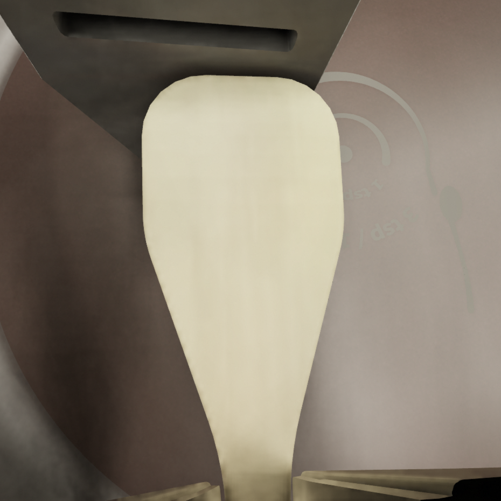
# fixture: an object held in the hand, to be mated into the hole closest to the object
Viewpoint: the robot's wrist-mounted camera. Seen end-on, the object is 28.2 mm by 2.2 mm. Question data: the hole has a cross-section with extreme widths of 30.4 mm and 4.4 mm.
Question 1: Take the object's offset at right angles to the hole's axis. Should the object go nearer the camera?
Yes
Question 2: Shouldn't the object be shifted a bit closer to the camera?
Yes
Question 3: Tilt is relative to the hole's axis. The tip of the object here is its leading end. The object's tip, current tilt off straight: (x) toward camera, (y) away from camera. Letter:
x
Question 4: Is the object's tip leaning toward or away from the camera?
It's leaning toward the camera.
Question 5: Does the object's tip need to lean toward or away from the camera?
It needs to lean away from the camera.
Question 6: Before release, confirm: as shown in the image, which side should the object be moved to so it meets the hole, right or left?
Left
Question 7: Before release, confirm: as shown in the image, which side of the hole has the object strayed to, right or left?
Right
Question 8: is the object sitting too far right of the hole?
yes
